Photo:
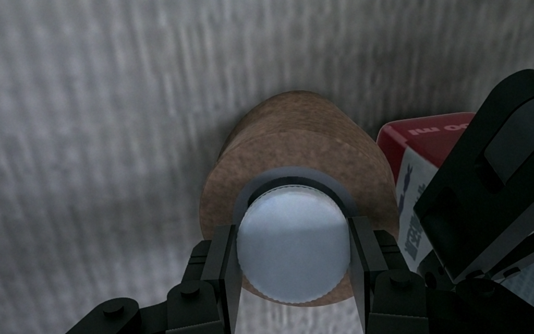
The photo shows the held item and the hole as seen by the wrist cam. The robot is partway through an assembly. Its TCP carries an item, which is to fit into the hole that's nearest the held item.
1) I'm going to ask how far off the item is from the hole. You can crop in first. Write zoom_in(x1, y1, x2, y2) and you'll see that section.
zoom_in(210, 120, 410, 320)
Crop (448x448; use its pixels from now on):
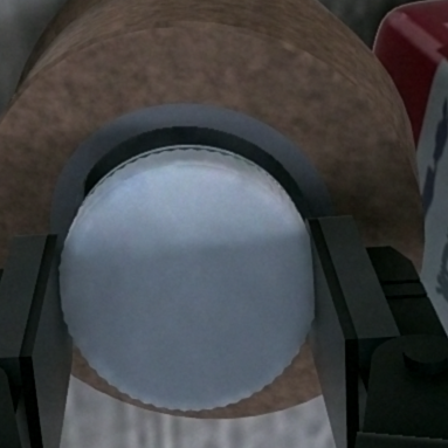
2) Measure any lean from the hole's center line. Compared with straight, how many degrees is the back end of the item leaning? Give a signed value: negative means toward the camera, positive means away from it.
-17.6°
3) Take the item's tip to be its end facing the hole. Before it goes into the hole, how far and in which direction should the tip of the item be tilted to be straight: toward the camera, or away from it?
17.6° toward the camera
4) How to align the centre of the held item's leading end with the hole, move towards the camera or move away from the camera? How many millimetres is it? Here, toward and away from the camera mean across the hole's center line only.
Away, 0.2 mm
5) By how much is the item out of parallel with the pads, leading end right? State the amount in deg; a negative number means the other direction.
0.3
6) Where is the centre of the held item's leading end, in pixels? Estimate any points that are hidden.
(188, 265)
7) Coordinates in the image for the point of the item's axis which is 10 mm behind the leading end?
(188, 282)
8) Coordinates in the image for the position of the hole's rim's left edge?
(74, 207)
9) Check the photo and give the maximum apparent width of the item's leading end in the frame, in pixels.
243 px
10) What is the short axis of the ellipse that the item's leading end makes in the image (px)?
237 px
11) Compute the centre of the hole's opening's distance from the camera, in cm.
18.7 cm
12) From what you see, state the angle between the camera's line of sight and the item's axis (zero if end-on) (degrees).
14.8°
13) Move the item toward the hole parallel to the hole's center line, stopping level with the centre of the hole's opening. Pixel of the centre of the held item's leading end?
(195, 236)
